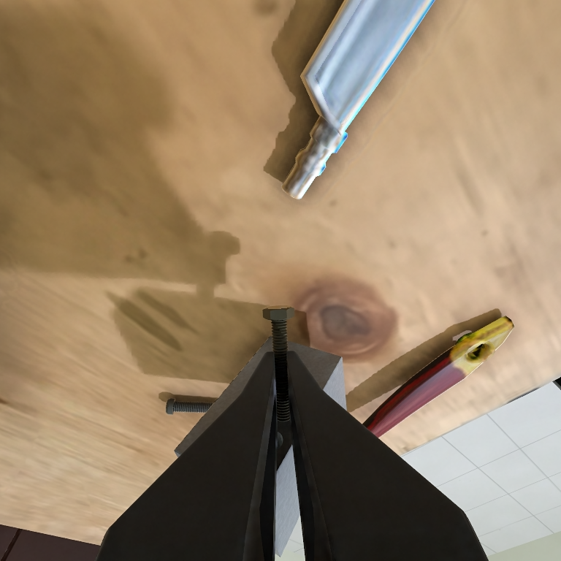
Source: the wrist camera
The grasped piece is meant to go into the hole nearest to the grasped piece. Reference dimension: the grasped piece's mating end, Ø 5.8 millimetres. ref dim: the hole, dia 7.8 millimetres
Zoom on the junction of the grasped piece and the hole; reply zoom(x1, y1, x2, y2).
zoom(210, 300, 360, 450)
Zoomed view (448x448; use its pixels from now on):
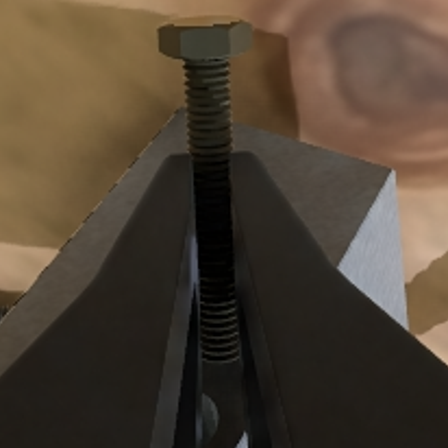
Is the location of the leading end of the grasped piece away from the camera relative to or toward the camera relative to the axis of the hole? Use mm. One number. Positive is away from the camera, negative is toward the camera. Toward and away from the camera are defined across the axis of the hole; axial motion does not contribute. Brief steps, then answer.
Leading end at [220, 353], hole at [185, 421]
Gap along the axis ≈ 2.6 mm
Pushed straight in, it lands at [223, 366]
Its miss has a component of 40.1 px away from the camera
Scale that way ≈ 7.47 px/mm
Offset = 40.1 / 7.47 = 5.4 mm
Answer: 5.4
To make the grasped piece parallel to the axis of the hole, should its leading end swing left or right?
Right
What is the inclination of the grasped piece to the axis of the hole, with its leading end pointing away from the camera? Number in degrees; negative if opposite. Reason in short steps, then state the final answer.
If it were straight, the grasped piece would be seen about 36° from end-on
It's seen about 64° from end-on
Its back end leans 64 - 36 = 28° away from the camera, so its leading end points toward the camera
Answer: -28
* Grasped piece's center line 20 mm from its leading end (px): [212, 192]
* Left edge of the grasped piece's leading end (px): [196, 356]
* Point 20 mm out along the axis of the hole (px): [153, 313]
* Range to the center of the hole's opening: 12.8 cm
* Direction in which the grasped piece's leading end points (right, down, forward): [0.05, 1.00, 0.04]
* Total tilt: 30 degrees
